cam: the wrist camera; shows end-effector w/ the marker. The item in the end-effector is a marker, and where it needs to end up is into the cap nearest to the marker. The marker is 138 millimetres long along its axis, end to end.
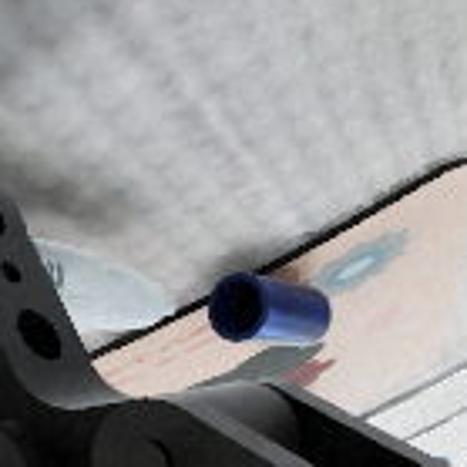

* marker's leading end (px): (169, 307)
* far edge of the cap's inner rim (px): (213, 303)
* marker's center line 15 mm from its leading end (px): (119, 299)
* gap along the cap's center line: 3.22 cm
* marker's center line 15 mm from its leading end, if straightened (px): (118, 299)

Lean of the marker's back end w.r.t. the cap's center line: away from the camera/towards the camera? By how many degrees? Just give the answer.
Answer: 1° towards

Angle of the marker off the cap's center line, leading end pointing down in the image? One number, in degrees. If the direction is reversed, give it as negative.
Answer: 0
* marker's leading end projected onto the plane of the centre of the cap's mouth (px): (259, 319)

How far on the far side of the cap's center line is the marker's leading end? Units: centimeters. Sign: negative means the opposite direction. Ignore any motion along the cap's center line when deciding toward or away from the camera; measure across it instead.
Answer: -0.56
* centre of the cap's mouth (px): (237, 307)

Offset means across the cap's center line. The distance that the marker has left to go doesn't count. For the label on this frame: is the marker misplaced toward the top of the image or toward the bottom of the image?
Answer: Bottom
